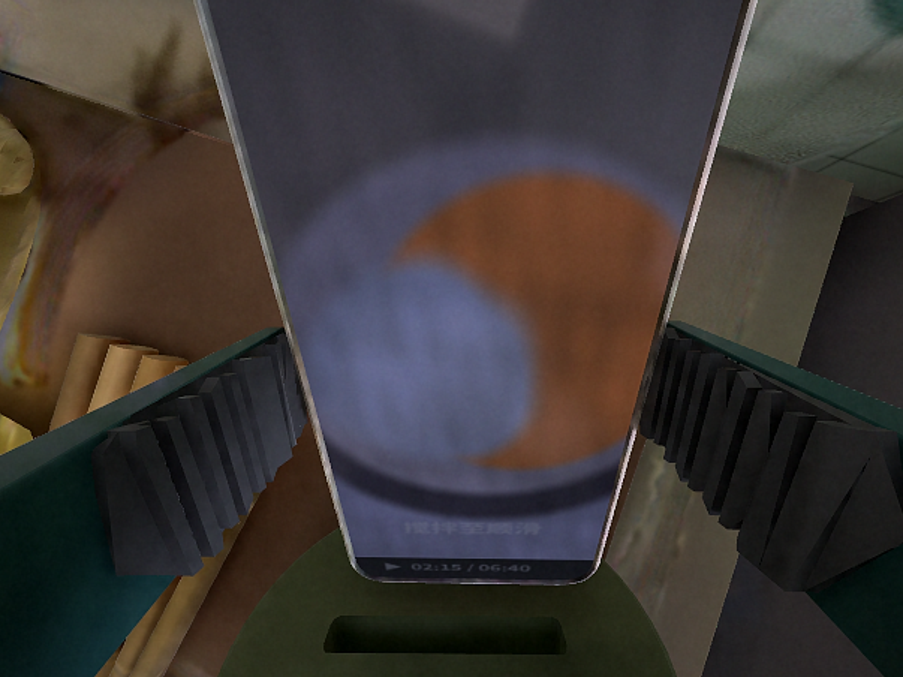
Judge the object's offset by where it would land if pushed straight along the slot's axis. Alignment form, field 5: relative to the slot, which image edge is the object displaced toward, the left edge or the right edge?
Right edge
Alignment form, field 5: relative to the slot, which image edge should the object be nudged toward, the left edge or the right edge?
Left edge
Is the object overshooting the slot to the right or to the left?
right
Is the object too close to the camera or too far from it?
Too far
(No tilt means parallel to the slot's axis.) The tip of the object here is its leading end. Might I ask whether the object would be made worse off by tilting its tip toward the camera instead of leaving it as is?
No
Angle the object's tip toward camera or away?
toward
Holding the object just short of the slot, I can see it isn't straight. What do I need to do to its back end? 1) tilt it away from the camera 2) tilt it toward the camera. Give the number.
1
